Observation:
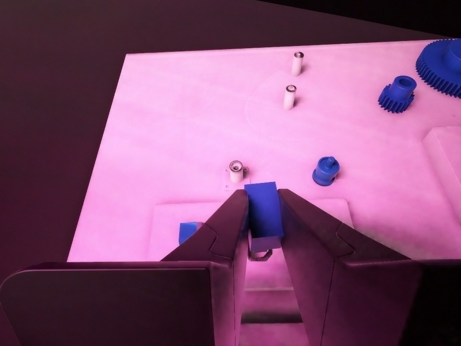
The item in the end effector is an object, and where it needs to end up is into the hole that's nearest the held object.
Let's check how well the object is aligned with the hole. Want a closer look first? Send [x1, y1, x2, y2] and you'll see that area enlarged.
[190, 170, 330, 310]
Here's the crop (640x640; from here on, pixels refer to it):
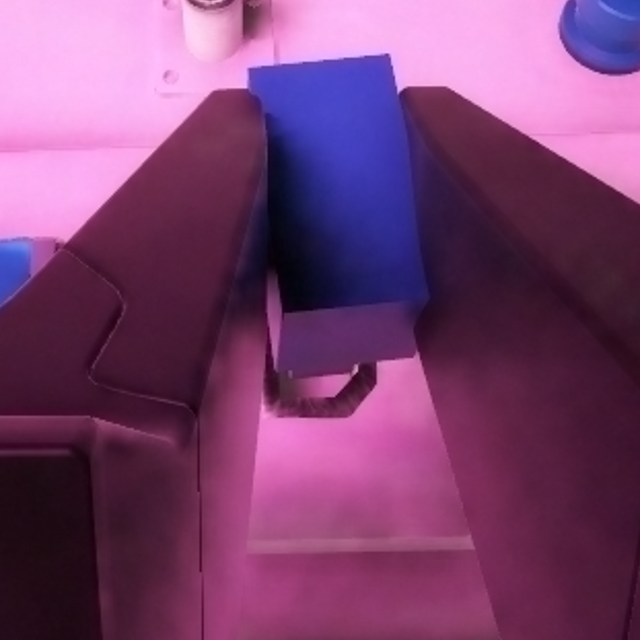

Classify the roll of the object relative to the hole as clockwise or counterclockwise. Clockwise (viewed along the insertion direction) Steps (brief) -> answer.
Across its bottom, its midline runs from [277, 294] to [358, 285]
Matched to the hole, that would run from [277, 290] to [359, 288]
So it's rolled about 5° counterclockwise
Final answer: counterclockwise

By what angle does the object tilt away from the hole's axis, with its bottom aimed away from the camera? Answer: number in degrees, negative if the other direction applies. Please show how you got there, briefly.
Bottom at [318, 289]
20 mm back along its center line: [333, 208]
If it were straight, that would be at [329, 210]
The difference has a component of 1.8 px away from the camera
At about 11.17 px/mm, that's 1.8 / 11.17 = 0.2 mm
Its rear end leans asin(0.2 / 20) = 1° that way, so its bottom points towards the camera
Final answer: -1

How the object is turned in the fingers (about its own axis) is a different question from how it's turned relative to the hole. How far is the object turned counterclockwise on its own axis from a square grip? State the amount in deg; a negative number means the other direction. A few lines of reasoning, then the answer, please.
Across its bottom, its midline runs from [277, 294] to [358, 285]
Square in the fingers, that would run from [277, 290] to [359, 289]
So it's rolled about 6° counterclockwise
Final answer: 6

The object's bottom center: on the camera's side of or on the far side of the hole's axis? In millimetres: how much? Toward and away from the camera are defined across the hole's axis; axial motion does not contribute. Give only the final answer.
camera's side, 7.6 mm

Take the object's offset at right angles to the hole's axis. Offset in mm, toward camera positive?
7.6 mm

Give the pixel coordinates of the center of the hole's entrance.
[315, 322]

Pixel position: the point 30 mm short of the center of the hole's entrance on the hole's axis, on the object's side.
[328, 231]

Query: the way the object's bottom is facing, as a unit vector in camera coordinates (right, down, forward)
[0.03, 0.52, 0.85]

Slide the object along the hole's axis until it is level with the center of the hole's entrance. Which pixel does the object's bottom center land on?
[305, 383]

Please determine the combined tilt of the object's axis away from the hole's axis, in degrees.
1 degree
